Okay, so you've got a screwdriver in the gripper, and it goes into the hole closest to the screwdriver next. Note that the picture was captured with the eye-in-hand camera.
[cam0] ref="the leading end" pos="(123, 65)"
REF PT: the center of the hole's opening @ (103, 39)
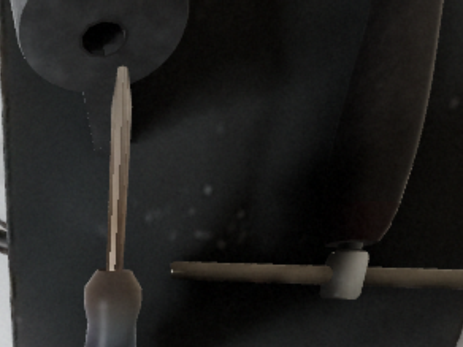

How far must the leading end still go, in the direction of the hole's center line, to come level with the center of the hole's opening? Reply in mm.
3.2 mm
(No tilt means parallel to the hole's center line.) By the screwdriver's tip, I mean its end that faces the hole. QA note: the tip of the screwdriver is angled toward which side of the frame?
Right
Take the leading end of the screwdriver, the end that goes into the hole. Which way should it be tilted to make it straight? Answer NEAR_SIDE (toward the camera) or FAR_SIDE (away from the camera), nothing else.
FAR_SIDE
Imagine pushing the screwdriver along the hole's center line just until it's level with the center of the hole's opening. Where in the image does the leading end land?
(121, 43)
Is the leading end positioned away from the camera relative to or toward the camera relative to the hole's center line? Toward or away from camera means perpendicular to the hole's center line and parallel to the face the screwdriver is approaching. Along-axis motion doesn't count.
away
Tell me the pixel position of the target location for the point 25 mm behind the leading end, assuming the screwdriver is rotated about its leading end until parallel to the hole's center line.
(138, 214)
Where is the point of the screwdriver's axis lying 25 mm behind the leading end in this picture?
(117, 217)
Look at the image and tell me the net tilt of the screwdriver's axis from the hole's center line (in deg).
13.6°
